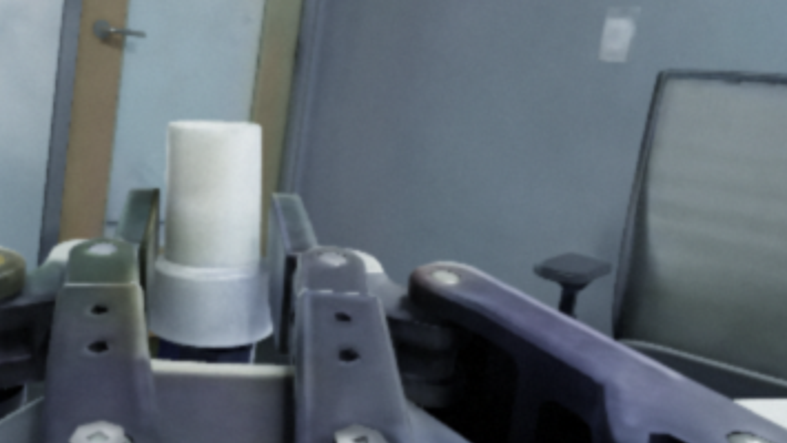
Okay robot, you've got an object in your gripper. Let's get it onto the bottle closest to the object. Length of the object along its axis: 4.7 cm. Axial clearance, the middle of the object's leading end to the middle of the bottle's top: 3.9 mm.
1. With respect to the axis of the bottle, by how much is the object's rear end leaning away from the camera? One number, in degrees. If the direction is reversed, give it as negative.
1

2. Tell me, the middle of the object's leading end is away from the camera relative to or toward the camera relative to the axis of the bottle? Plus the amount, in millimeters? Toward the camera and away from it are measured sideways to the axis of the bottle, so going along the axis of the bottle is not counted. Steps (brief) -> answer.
Lower end at (210, 325), bottle at (209, 335)
Gap along the axis ≈ 3.9 mm
Pushed straight on, it lands at (208, 342)
Its miss has a component of 6.5 px toward the camera
Scale that way ≈ 1.57 px/mm
Offset = 6.5 / 1.57 = 4.1 mm
Final answer: 4.1 mm toward

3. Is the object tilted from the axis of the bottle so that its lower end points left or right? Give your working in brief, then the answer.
Lower end at (210, 325)
30 mm back along its center line: (213, 197)
If it were straight, that would be at (227, 199)
The difference has a component of 13.8 px left
At about 4.38 px/mm, that's 13.8 / 4.38 = 3.2 mm
Its rear end leans asin(3.2 / 30) = 6° that way, so its lower end points right
Final answer: Right

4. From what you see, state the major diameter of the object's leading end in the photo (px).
125

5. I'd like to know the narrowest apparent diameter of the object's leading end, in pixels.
41

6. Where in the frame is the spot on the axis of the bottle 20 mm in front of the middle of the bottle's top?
(219, 253)

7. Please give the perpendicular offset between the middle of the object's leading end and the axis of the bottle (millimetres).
4.2
